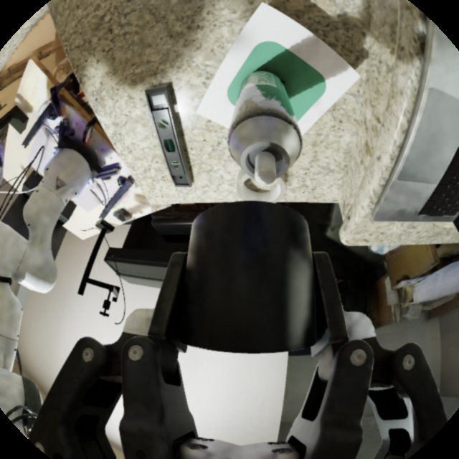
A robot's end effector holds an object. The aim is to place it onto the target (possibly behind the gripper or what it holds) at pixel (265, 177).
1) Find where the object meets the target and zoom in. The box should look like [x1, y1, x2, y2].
[120, 140, 340, 360]
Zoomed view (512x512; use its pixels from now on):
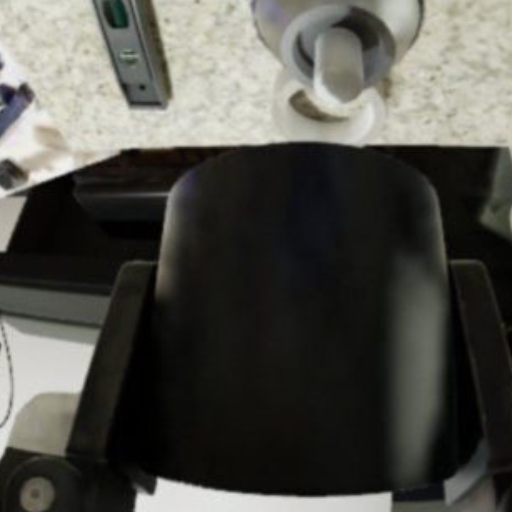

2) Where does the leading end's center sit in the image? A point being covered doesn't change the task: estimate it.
(302, 219)

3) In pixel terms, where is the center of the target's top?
(338, 88)

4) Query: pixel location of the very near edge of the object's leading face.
(301, 140)

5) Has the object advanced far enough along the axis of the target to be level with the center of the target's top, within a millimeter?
no

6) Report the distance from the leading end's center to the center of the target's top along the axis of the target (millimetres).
36.5

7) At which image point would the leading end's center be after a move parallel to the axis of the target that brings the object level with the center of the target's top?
(310, 88)

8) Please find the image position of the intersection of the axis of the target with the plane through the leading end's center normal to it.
(338, 219)

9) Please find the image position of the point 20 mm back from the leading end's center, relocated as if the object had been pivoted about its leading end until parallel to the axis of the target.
(295, 318)

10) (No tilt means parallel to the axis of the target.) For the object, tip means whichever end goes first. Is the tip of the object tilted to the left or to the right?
The tip is tilted to the left.

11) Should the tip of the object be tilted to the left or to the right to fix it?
The tip should be tilted to the right.

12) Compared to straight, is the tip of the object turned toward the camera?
Yes

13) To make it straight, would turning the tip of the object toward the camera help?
No

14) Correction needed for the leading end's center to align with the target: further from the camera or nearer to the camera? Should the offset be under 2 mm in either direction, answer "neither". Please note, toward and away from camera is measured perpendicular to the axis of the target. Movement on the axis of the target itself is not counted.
neither

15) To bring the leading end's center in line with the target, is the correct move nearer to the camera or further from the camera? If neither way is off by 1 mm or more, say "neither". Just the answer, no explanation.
neither
